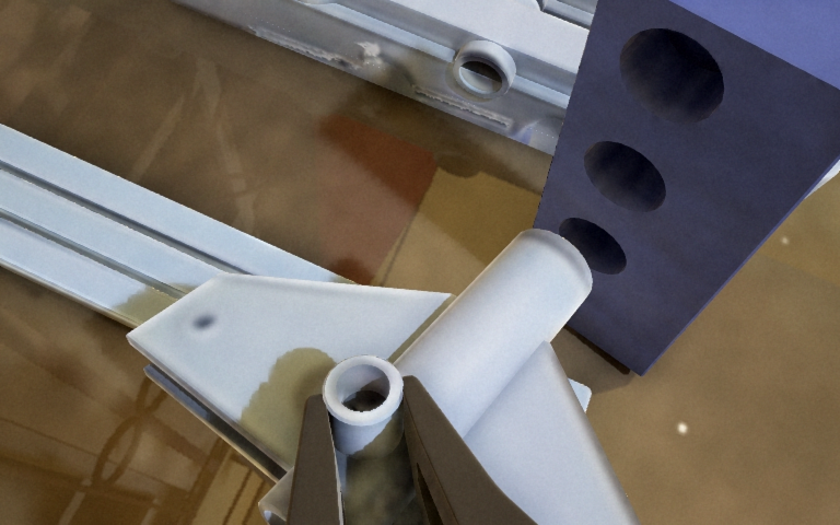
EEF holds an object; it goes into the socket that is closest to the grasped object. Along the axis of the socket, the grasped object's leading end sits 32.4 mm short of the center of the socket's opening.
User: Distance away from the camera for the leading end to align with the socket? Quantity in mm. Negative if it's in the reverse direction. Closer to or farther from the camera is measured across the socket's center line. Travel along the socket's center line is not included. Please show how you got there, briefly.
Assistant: Leading end at (552, 265), socket at (623, 177)
Gap along the axis ≈ 32.4 mm
Pushed straight in, it lands at (621, 181)
Its miss has a component of 4.5 px away from the camera
Scale that way ≈ 2.3 px/mm
Offset = 4.5 / 2.3 = 2.0 mm
So: -2.0
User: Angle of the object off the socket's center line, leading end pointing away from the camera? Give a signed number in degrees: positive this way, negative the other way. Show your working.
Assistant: If it were straight, the object would be seen about 62° from end-on
It's seen about 51° from end-on
Its rear end leans 62 - 51 = 11° toward the camera, so its leading end points away from the camera
So: 11
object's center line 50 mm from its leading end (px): (429, 403)
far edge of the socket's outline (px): (606, 198)
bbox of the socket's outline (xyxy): [583, 141, 666, 212]
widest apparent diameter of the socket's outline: 93 px
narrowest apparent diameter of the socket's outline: 56 px
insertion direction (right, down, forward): [0.63, -0.69, 0.35]
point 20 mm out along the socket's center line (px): (581, 228)
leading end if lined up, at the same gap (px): (553, 262)
